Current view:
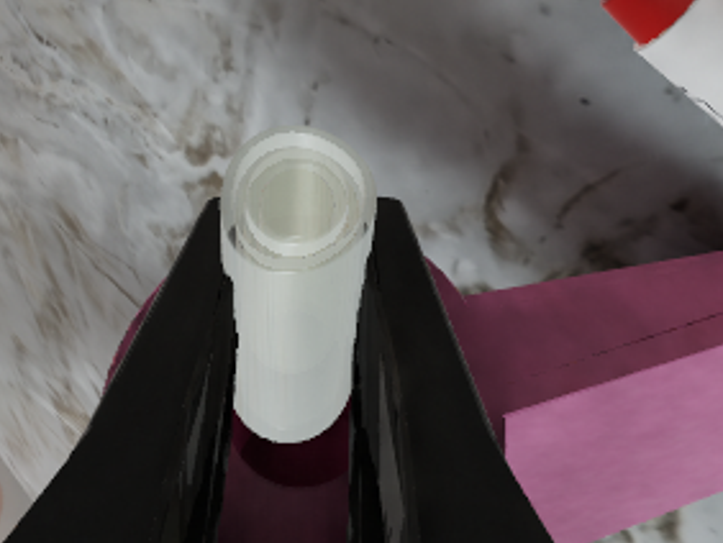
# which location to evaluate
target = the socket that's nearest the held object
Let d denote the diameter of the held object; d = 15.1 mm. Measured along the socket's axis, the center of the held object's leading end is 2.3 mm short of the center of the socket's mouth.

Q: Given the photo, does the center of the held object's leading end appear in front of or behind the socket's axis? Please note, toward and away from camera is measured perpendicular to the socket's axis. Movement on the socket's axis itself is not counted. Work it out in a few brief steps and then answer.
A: Leading end at (290, 367), socket at (303, 392)
Gap along the axis ≈ 2.3 mm
Pushed straight in, it lands at (290, 378)
Its miss has a component of 15.0 px away from the viewer
Scale that way ≈ 9.13 px/mm
Offset = 15.0 / 9.13 = 1.6 mm
Answer: behind
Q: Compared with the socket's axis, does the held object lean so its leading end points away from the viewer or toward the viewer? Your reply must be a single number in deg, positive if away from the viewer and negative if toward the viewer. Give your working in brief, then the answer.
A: Leading end at (290, 367)
30 mm back along its center line: (296, 228)
If it were straight, that would be at (289, 199)
The difference has a component of 28.0 px toward the viewer
At about 9.03 px/mm, that's 28.0 / 9.03 = 3.1 mm
Its rear end leans asin(3.1 / 30) = 6° that way, so its leading end points away from the viewer
Answer: +6
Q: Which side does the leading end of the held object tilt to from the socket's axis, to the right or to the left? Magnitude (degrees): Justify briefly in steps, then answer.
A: Leading end at (290, 367)
30 mm back along its center line: (296, 228)
If it were straight, that would be at (289, 199)
The difference has a component of 7.0 px to the right
At about 10.06 px/mm, that's 7.0 / 10.06 = 0.7 mm
Its rear end leans asin(0.7 / 30) = 1° that way, so its leading end points to the left
Answer: left, 1°
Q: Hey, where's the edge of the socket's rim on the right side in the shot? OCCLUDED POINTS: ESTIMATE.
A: (382, 388)
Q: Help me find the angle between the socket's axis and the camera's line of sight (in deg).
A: 27°
